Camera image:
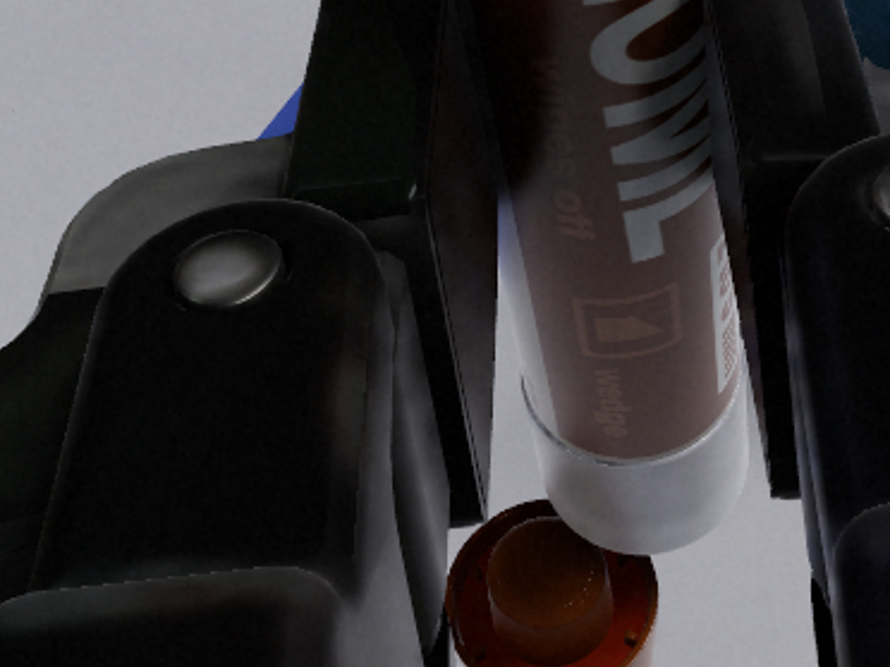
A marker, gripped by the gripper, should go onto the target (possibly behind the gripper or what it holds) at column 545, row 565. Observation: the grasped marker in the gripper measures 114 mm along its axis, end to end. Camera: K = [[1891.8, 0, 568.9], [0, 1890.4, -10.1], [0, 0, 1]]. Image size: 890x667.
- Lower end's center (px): (644, 457)
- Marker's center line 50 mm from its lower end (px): (598, 114)
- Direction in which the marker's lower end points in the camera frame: [0.09, 0.64, 0.76]
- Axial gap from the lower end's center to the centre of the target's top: 3.8 mm
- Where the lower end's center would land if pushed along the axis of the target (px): (646, 480)

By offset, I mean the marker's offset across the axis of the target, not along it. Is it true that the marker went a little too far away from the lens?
Yes

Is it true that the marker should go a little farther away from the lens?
No

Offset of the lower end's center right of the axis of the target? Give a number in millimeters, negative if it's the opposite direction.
9.7

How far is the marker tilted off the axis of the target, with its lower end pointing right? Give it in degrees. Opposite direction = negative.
1

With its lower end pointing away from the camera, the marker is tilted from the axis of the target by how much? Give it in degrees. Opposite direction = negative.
4
